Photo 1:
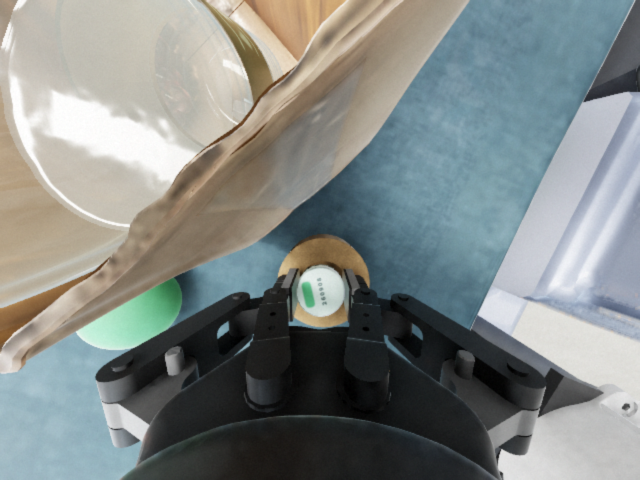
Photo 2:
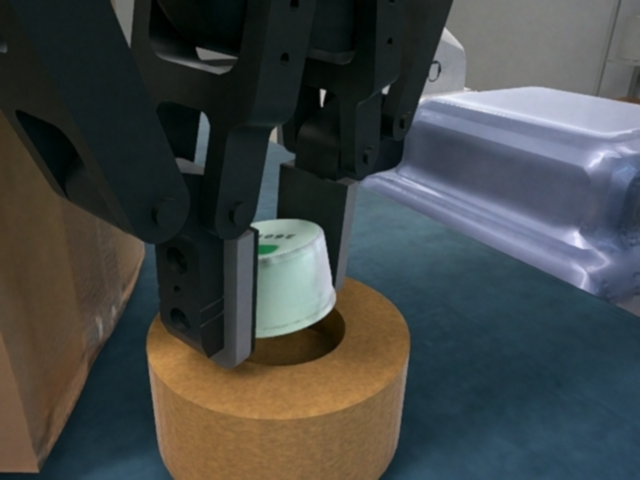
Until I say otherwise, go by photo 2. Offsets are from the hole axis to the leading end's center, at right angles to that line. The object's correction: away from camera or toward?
Away from the camera.
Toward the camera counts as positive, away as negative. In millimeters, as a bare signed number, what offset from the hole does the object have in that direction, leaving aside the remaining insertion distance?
1.6
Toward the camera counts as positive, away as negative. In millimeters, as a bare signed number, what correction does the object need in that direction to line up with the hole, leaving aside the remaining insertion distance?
-1.6
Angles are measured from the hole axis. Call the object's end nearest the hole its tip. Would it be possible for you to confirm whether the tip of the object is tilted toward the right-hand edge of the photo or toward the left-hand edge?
It is tilted toward the right-hand edge.
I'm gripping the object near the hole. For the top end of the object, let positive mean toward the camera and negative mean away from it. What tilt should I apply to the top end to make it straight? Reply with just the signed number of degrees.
6
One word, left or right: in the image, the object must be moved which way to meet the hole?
right
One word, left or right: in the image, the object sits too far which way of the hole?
left
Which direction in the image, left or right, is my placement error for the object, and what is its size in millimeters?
Left, 1.6 mm
